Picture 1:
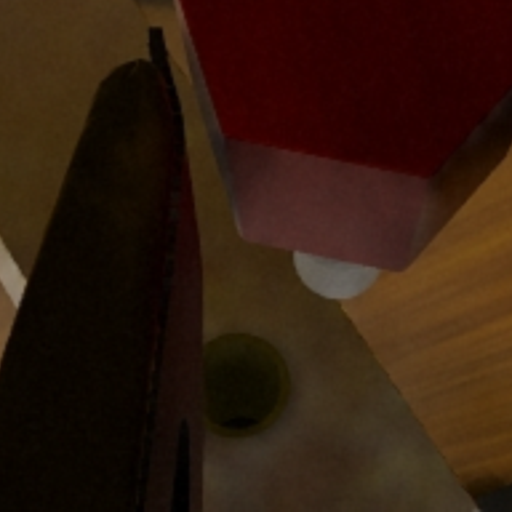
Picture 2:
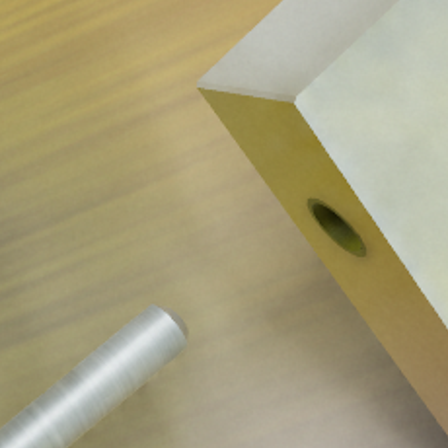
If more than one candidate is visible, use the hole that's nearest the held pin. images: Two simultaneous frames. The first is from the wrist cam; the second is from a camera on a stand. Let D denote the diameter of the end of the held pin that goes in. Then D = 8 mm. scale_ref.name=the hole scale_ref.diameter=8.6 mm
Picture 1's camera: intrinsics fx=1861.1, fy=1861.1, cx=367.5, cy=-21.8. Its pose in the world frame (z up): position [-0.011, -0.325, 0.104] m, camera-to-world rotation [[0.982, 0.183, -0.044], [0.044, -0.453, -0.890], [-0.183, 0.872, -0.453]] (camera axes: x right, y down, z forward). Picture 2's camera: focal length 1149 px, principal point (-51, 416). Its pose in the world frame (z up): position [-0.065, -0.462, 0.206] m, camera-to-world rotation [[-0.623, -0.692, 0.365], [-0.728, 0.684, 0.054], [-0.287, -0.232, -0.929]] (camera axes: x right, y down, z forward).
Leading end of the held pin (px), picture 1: (338, 257)
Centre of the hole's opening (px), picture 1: (237, 385)
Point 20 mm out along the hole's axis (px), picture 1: (233, 326)
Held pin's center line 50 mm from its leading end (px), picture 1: (350, 121)
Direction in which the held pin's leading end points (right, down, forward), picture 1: [-0.03, 0.32, 0.95]
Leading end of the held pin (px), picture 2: (176, 320)
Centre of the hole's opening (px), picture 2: (336, 227)
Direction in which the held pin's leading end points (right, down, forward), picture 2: [0.77, -0.63, 0.08]
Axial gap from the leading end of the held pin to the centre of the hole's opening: 21.9 mm
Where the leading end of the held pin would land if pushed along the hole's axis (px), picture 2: (292, 212)
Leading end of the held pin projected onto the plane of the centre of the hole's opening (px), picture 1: (331, 326)
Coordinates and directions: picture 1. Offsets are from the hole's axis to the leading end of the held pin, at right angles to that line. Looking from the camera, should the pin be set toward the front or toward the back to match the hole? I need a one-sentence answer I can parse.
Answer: It should be set toward the front.
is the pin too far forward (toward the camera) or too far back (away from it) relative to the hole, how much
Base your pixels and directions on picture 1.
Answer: too far back, 6.0 mm
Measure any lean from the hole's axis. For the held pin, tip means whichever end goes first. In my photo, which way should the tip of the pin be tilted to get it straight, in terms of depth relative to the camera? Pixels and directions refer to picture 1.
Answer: Toward the camera
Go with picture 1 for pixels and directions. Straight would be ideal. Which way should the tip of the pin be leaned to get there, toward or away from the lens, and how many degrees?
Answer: Toward the lens, 9°
